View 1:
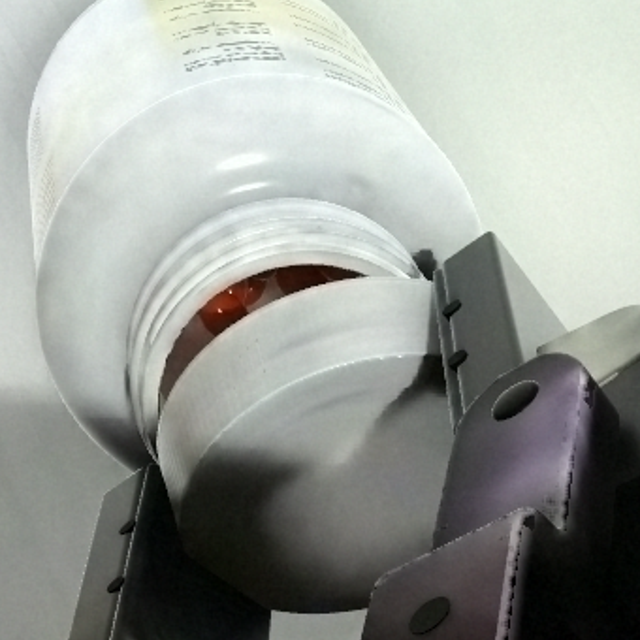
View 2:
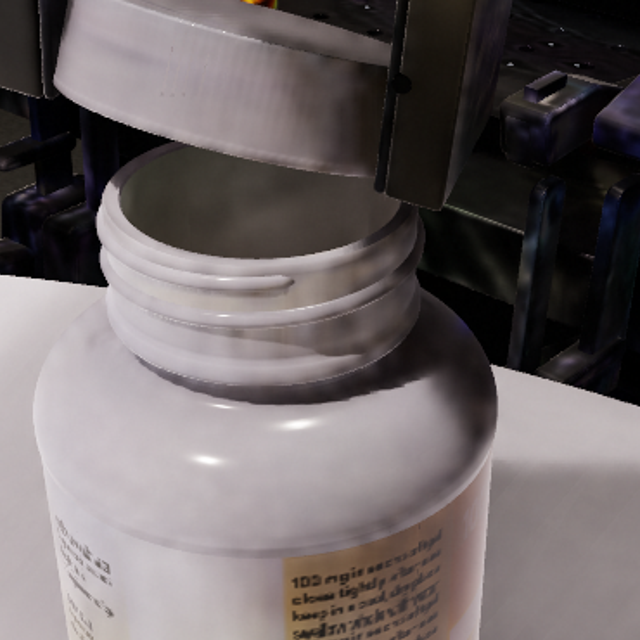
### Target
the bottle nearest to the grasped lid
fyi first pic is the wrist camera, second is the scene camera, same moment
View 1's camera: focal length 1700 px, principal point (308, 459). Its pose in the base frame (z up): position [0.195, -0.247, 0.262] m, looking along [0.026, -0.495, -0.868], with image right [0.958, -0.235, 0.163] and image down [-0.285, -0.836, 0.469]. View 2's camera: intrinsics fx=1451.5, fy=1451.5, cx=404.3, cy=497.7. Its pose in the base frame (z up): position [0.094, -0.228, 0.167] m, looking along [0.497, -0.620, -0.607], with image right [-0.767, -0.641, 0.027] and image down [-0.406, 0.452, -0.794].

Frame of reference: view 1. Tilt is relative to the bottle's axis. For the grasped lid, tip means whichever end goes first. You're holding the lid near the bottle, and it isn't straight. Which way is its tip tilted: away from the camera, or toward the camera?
toward
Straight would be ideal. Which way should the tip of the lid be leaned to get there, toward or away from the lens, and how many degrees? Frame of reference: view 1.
Away from the lens, 20°
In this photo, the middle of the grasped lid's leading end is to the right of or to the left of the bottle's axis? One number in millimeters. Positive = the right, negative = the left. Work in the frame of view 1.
3.4
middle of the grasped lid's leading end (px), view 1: (342, 417)
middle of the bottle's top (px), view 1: (300, 397)
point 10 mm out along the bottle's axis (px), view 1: (315, 439)
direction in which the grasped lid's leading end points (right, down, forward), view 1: [-0.23, -0.72, 0.65]
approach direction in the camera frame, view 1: [-0.16, -0.47, 0.87]
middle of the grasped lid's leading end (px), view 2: (237, 123)
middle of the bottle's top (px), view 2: (261, 192)
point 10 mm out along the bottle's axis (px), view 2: (258, 106)
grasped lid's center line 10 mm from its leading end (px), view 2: (256, 31)
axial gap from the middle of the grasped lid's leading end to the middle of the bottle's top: 7.0 mm
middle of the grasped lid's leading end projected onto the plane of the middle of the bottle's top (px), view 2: (240, 182)
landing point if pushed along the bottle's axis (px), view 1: (330, 389)
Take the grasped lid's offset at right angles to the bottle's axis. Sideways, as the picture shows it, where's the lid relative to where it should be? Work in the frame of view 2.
Too far left
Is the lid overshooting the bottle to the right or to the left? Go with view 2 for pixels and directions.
left
